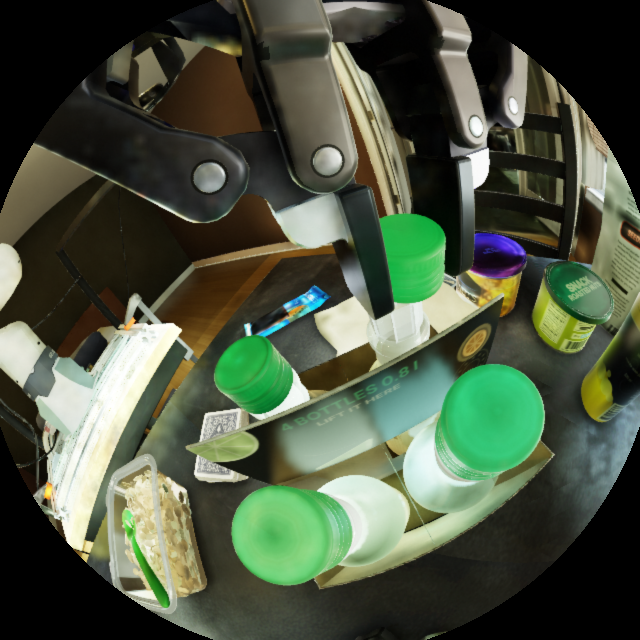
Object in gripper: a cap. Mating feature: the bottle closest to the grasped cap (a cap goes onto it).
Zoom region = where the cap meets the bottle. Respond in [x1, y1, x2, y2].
[310, 190, 480, 360]
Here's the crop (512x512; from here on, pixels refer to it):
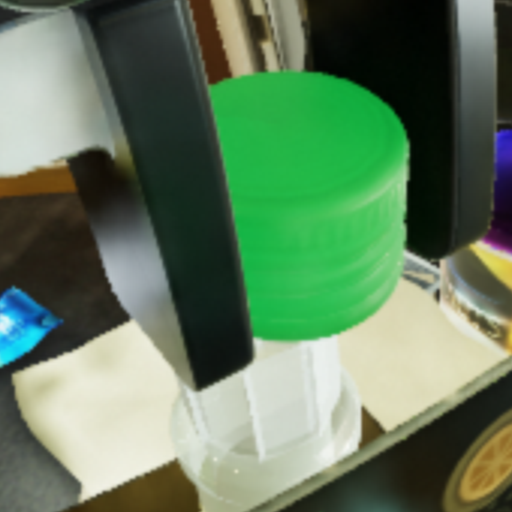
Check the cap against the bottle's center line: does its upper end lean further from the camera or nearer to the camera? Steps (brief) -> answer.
If it were straight, the cap would be seen about 53° from end-on
It's seen about 45° from end-on
Its upper end leans 53 - 45 = 8° nearer to the camera, so its bottom points further from the camera
=> nearer
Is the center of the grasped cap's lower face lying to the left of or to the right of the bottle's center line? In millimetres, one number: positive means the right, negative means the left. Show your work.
Bottom at [289, 262], bottle at [244, 312]
Gap along the axis ≈ 3.6 mm
Pushed straight on, it lands at [293, 287]
Its miss has a component of 52.5 px to the right
Scale that way ≈ 8.69 px/mm
Offset = 52.5 / 8.69 = 6.0 mm
=> 6.0
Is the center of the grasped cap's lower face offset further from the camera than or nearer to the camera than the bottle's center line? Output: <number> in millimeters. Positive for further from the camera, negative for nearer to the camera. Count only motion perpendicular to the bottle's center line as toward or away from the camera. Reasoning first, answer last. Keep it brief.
Bottom at [289, 262], bottle at [244, 312]
Gap along the axis ≈ 3.6 mm
Pushed straight on, it lands at [293, 287]
Its miss has a component of 15.8 px further from the camera
Scale that way ≈ 5.61 px/mm
Offset = 15.8 / 5.61 = 2.8 mm
=> 2.8
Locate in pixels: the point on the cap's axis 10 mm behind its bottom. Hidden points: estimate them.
[284, 192]
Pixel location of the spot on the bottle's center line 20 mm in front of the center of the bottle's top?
[207, 155]
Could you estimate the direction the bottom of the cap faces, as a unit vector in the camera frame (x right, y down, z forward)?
[0.31, 0.57, 0.76]
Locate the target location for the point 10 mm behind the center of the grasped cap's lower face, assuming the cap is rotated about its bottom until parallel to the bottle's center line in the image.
[275, 185]
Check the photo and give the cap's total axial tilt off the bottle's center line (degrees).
9 degrees
